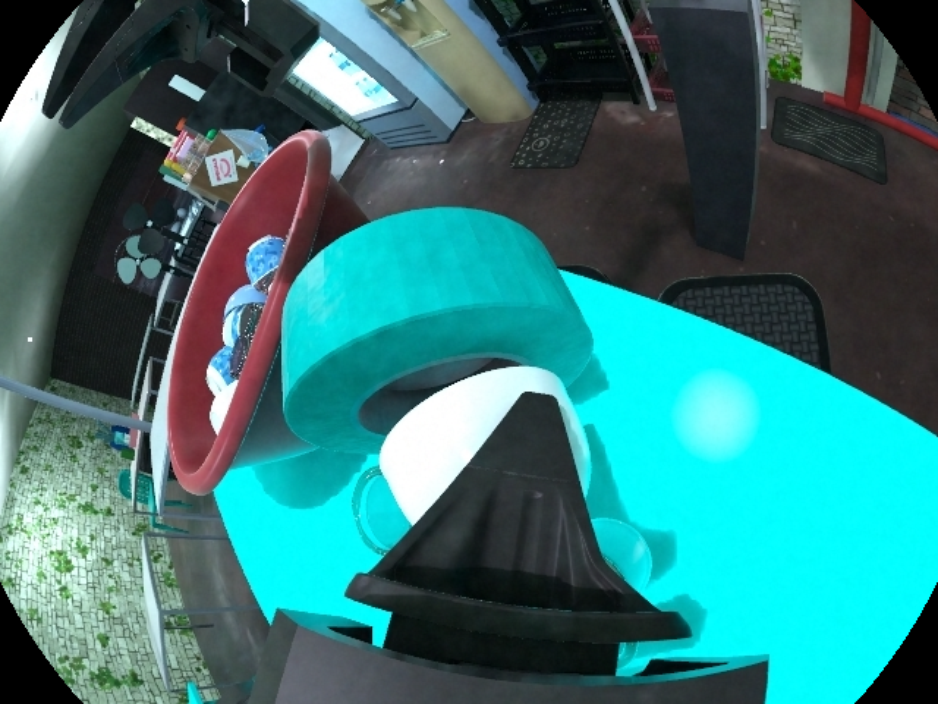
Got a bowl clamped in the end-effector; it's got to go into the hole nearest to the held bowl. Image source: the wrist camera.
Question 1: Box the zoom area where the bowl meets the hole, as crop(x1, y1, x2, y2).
crop(270, 220, 620, 570)
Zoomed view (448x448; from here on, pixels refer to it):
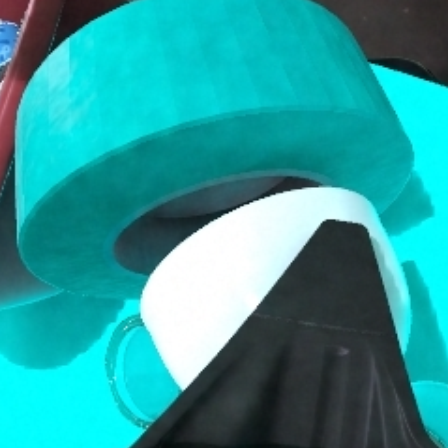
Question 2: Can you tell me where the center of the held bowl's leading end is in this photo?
[265, 277]
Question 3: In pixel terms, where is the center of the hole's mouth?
[225, 235]
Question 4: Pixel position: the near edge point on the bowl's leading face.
[243, 203]
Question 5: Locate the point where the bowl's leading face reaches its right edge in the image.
[375, 227]
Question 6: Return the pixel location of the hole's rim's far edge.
[237, 266]
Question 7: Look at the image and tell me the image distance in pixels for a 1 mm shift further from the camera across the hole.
1.0
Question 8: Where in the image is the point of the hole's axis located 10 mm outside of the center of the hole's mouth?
[232, 260]
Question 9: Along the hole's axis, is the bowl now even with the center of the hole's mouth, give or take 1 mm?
no
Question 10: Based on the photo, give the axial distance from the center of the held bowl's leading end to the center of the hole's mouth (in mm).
23.7
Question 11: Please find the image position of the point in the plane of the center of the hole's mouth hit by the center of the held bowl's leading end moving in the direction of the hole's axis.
[245, 212]
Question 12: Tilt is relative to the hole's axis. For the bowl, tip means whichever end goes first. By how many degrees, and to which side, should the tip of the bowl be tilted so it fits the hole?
7.8° to the right
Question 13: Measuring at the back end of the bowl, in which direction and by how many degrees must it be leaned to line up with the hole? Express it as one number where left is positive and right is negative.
+7.8°
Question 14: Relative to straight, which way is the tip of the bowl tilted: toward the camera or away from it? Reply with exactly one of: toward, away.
away
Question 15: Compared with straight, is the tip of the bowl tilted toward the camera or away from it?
The tip is tilted 13.1° away from the camera.
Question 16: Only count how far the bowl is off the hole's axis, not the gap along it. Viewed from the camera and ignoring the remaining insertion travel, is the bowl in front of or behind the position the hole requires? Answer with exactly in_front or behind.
in_front
